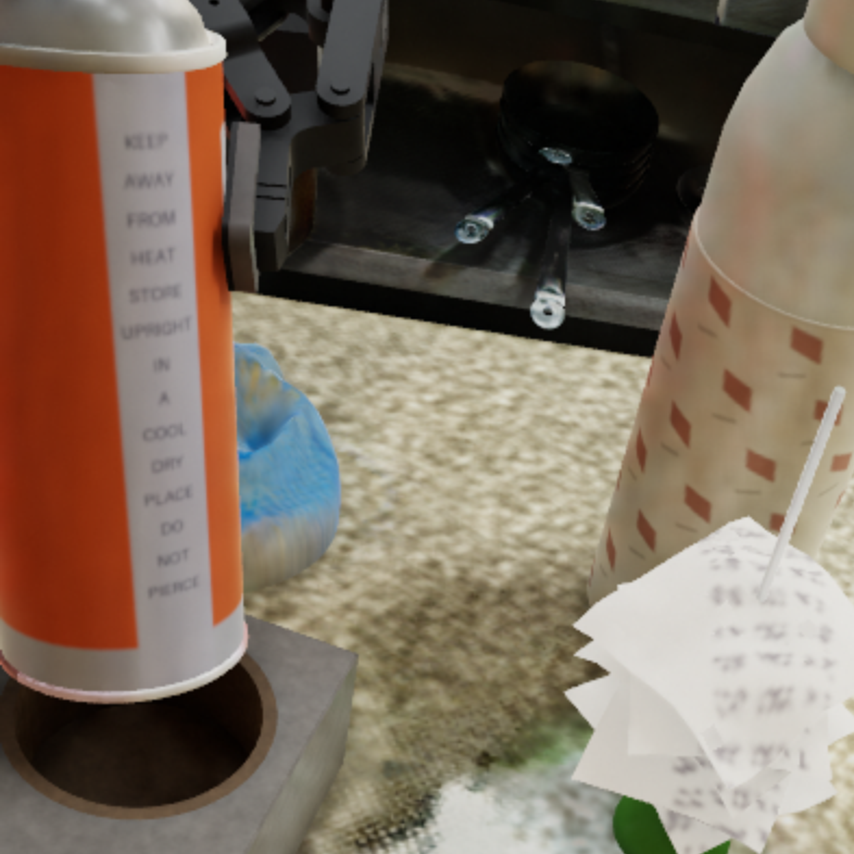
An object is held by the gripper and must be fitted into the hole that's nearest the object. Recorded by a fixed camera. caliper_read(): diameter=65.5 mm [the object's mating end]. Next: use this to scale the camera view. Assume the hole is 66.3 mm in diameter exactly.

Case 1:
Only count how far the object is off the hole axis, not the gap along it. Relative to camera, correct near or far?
Near
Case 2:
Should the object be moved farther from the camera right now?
No
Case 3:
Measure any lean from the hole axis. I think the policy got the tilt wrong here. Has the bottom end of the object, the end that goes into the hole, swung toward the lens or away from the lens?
toward
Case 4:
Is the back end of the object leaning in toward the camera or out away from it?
away
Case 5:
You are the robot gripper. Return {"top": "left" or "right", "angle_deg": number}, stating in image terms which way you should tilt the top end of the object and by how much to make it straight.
{"top": "right", "angle_deg": 3}
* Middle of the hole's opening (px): (141, 712)
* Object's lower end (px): (126, 643)
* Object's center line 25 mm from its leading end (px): (119, 563)
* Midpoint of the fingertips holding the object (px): (86, 254)
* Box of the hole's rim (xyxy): [13, 626, 262, 807]
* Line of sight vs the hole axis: 39°
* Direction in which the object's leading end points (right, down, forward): [-0.11, 0.86, 0.50]
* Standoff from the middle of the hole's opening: 16.2 mm
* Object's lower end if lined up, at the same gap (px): (140, 675)
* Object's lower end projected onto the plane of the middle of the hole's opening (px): (127, 681)
